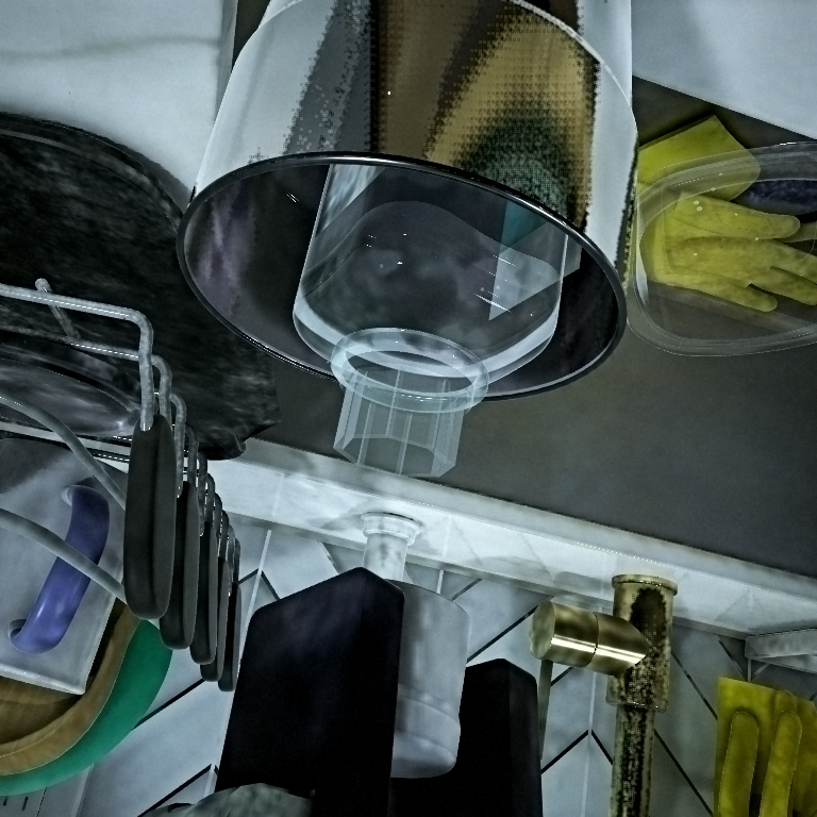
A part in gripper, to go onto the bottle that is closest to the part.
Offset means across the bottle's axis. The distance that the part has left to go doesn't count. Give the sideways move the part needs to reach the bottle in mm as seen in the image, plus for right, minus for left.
-3.3 mm
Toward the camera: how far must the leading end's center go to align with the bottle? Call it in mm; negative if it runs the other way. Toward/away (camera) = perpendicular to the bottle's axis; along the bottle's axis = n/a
0.3
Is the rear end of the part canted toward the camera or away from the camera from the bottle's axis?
Toward
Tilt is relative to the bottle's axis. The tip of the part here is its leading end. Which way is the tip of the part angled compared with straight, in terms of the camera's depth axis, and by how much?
Away from the camera, 12°
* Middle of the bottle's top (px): (393, 457)
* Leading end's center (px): (388, 612)
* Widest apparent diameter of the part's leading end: 168 px
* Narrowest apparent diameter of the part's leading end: 63 px
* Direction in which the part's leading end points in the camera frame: [0.16, -0.81, 0.57]
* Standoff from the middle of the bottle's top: 22.2 mm
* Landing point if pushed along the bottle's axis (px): (415, 462)
